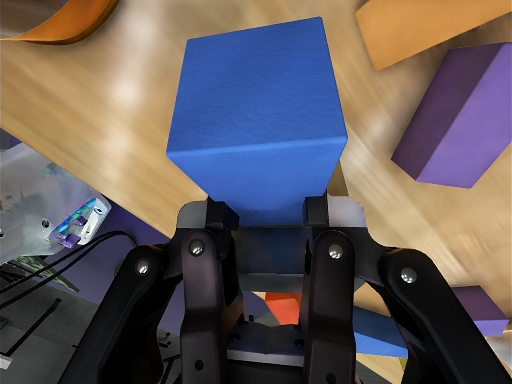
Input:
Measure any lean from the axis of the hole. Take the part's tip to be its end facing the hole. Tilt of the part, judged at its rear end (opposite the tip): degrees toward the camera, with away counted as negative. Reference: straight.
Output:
15°
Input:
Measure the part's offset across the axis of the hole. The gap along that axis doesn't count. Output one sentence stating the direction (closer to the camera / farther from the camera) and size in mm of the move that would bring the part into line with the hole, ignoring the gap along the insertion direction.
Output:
Move it 2 mm farther from the camera.
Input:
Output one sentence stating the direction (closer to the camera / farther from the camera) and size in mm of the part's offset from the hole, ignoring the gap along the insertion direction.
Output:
The part is 2 mm closer to the camera.
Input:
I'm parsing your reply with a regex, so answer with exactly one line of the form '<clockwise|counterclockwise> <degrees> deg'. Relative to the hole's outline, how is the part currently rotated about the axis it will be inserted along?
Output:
counterclockwise 2 deg
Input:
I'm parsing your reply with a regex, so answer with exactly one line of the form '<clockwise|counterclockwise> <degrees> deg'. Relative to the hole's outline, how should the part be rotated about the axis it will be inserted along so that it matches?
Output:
clockwise 2 deg
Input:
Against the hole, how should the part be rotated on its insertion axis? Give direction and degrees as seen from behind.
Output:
Clockwise 2°
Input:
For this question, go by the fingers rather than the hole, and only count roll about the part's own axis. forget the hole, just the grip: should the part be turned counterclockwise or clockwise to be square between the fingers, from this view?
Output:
clockwise
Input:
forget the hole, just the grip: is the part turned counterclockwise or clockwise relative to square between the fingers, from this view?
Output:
counterclockwise
